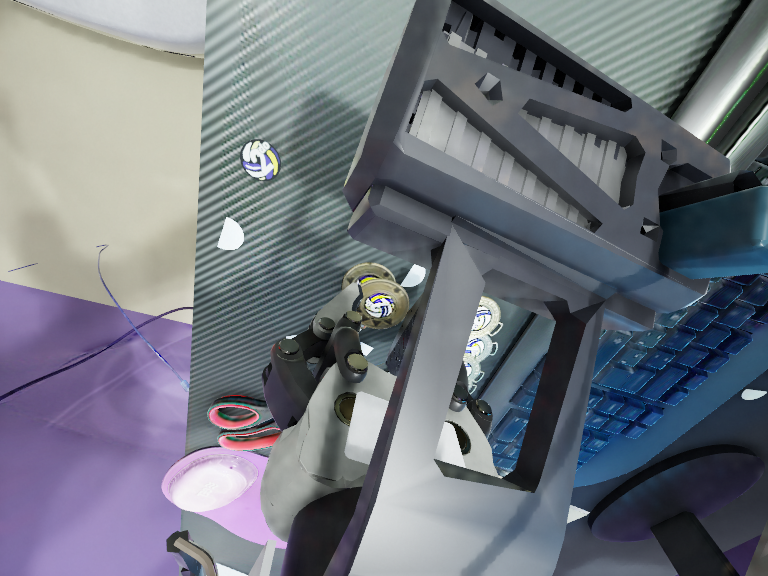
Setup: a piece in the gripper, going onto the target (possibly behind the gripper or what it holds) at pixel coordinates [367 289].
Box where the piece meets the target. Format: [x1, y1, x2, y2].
[310, 210, 460, 360]
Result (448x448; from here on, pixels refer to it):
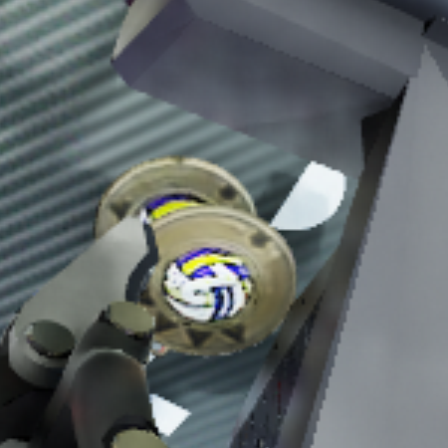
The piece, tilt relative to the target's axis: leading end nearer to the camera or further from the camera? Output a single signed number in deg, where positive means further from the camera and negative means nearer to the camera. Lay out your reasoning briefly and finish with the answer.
Leading end at (202, 286)
10 mm back along its center line: (202, 314)
If it were straight, that would be at (202, 314)
The difference has a component of 0.0 px nearer to the camera
At about 3.96 px/mm, that's 0.0 / 3.96 = 0.0 mm
Its back end leans asin(0.0 / 10) = 0° that way
Answer: 0
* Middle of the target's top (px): (170, 237)
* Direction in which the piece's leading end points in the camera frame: [-0.02, -0.53, 0.85]
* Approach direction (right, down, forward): [-0.02, -0.53, 0.85]
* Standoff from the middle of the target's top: 19.1 mm
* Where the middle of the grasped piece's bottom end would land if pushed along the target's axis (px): (201, 237)
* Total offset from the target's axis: 7.0 mm
